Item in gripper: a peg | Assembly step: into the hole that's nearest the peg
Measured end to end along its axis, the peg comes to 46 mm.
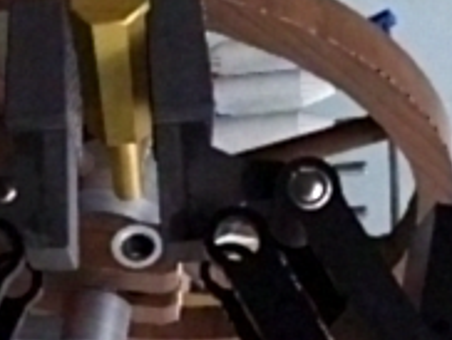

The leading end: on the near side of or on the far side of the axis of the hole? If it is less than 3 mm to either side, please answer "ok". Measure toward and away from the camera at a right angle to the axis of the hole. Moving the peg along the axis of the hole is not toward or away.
ok
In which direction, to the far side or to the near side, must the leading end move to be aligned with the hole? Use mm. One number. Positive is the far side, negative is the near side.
+2.4
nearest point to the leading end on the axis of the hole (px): (129, 179)
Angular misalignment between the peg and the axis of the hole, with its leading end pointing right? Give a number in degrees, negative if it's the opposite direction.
-0.6
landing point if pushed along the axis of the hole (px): (136, 257)
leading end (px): (128, 191)
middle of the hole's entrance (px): (136, 246)
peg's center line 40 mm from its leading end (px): (111, 26)
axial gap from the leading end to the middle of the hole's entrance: 22.3 mm
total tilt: 1.0°
